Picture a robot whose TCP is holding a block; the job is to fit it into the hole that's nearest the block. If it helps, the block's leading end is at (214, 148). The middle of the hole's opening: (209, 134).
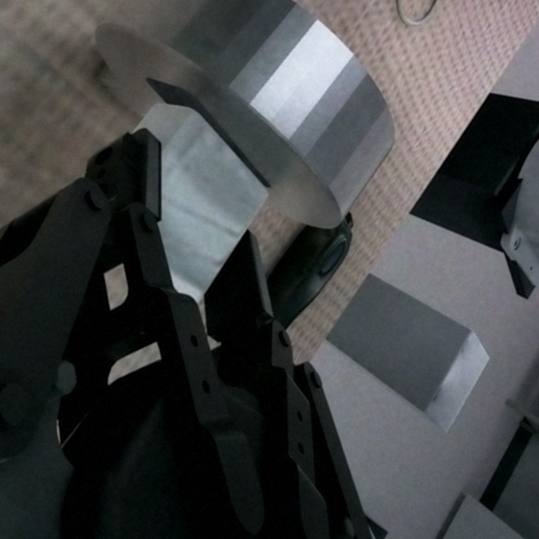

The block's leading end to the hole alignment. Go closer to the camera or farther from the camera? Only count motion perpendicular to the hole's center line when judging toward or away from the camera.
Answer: Closer

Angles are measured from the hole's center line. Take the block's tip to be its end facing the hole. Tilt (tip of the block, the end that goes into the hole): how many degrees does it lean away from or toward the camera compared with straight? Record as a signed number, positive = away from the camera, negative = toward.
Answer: 5°

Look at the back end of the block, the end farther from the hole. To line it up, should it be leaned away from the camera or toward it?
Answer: Away

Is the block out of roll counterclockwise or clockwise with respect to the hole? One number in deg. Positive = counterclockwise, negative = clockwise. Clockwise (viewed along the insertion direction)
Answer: 4

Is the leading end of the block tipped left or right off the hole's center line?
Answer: Left

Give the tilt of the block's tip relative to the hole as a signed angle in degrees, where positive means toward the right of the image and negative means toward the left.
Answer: -3°

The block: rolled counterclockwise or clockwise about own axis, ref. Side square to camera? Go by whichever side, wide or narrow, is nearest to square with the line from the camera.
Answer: Clockwise

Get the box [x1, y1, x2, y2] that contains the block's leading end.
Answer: [152, 100, 274, 196]

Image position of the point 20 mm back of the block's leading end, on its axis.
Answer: (183, 191)

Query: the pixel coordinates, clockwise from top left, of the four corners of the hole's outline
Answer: (140, 75), (190, 90), (275, 191), (222, 165)

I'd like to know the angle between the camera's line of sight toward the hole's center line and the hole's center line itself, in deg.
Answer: 77

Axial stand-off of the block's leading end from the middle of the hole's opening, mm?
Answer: 2 mm

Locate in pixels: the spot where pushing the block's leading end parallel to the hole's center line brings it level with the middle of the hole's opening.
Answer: (218, 143)

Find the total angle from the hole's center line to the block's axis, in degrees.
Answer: 6
